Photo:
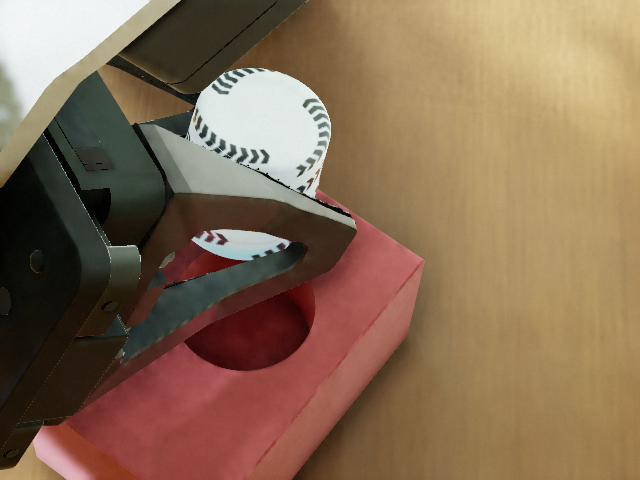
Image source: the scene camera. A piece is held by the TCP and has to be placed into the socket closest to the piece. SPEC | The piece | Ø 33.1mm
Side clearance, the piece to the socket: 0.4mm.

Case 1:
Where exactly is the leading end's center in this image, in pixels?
(237, 208)
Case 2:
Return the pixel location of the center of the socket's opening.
(244, 305)
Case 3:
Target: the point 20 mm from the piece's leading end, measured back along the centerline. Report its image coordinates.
(253, 155)
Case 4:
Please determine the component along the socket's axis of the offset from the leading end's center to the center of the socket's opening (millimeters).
7
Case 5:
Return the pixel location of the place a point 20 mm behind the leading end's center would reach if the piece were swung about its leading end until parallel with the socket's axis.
(238, 165)
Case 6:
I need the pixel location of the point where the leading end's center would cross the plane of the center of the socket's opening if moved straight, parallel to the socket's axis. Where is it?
(237, 223)
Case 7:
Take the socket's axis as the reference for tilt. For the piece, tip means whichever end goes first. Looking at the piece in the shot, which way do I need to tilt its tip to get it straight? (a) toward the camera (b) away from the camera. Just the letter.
b
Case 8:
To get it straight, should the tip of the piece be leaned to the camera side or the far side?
Lean it 9.2° to the far side.
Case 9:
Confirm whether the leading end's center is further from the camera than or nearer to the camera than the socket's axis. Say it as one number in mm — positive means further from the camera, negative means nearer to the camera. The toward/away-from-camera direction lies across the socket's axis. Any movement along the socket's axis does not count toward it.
22
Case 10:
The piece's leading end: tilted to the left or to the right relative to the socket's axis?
left
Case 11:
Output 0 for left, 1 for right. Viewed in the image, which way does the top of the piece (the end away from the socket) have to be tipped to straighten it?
0
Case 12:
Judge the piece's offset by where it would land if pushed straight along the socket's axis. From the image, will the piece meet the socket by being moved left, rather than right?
No
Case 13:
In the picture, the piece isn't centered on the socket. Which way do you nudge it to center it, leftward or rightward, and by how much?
Rightward, 2 mm
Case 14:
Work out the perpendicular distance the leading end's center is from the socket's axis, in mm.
22
